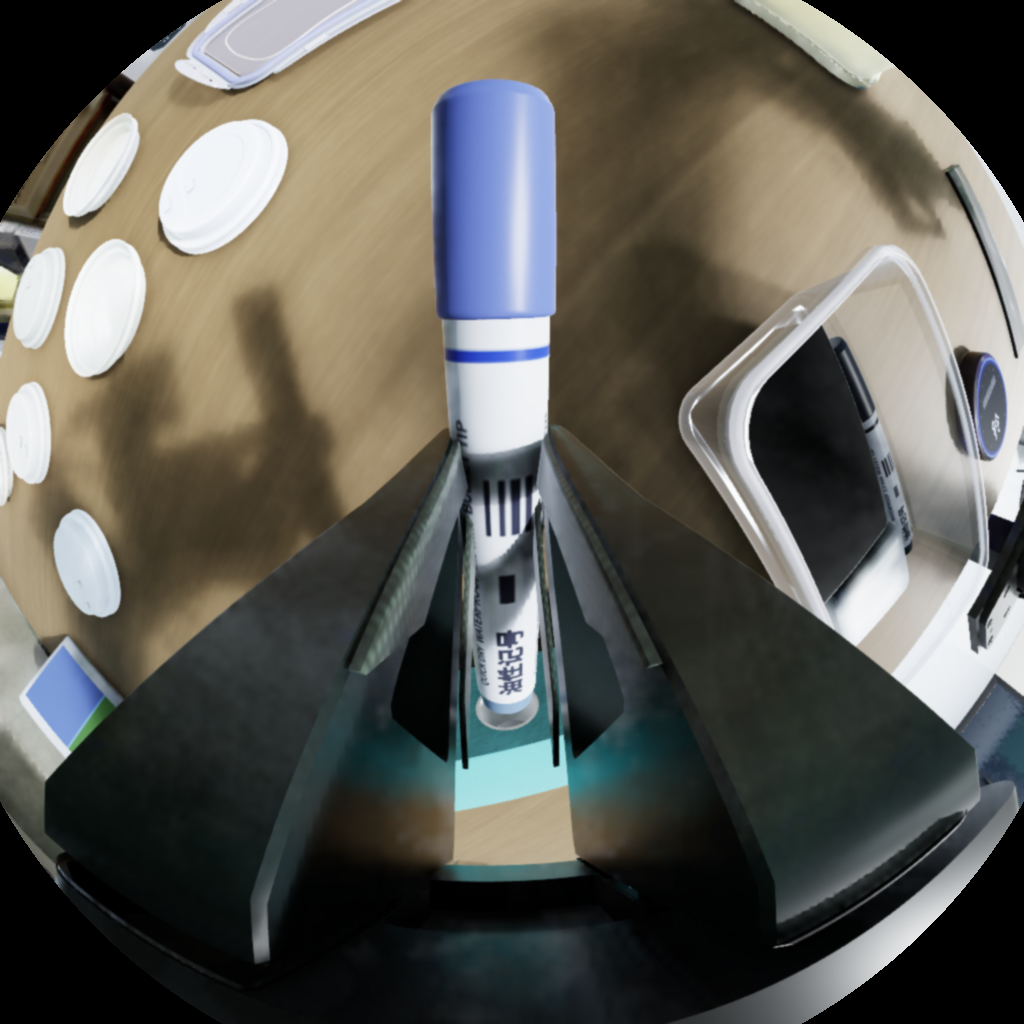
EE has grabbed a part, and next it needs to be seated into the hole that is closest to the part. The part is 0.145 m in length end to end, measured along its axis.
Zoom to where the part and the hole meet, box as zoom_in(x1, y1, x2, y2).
zoom_in(390, 510, 670, 790)
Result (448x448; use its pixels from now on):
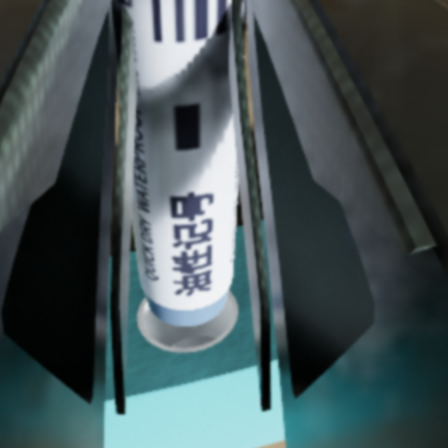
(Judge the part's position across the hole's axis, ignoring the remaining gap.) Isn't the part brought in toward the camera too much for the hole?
Yes
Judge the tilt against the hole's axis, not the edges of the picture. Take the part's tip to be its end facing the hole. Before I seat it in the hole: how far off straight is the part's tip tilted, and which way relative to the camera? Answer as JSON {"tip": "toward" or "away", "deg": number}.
{"tip": "away", "deg": 2}
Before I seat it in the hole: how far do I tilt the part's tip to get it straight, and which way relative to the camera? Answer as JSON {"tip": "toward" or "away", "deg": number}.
{"tip": "toward", "deg": 2}
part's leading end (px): [187, 298]
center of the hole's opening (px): [187, 313]
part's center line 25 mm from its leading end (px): [183, 219]
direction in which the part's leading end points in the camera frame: [0.01, 0.85, 0.52]
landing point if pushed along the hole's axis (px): [192, 325]
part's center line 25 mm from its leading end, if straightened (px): [171, 217]
